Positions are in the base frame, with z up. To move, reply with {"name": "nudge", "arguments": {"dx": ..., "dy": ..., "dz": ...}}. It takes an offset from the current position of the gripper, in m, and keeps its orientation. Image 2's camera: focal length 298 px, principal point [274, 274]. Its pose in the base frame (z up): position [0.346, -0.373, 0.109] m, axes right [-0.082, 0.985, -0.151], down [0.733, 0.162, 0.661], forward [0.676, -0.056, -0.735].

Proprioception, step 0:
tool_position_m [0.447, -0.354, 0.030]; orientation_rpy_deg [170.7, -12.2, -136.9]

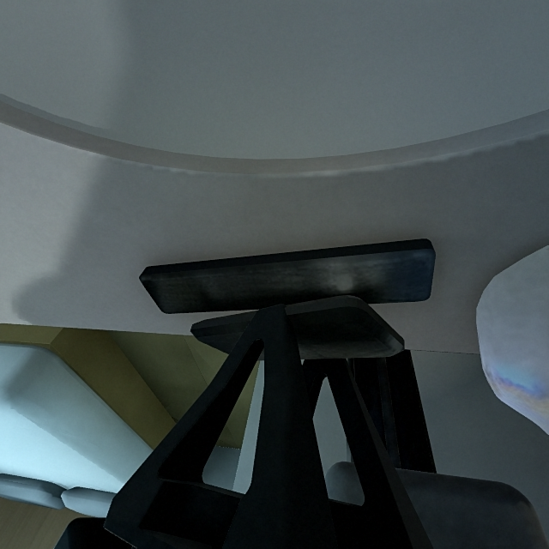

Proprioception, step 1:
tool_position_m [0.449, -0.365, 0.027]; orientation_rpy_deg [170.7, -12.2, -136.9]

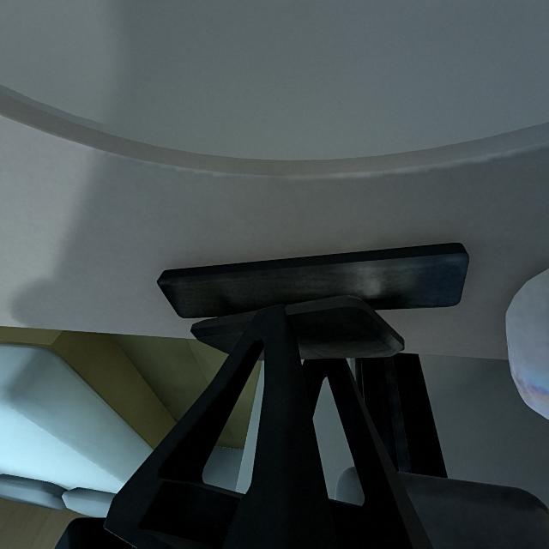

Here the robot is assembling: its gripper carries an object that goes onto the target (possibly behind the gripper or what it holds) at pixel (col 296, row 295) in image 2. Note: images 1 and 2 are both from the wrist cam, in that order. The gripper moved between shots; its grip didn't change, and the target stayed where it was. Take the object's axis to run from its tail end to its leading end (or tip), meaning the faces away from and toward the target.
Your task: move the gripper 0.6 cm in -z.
{"name": "nudge", "arguments": {"dx": 0.000, "dy": 0.000, "dz": -0.006}}
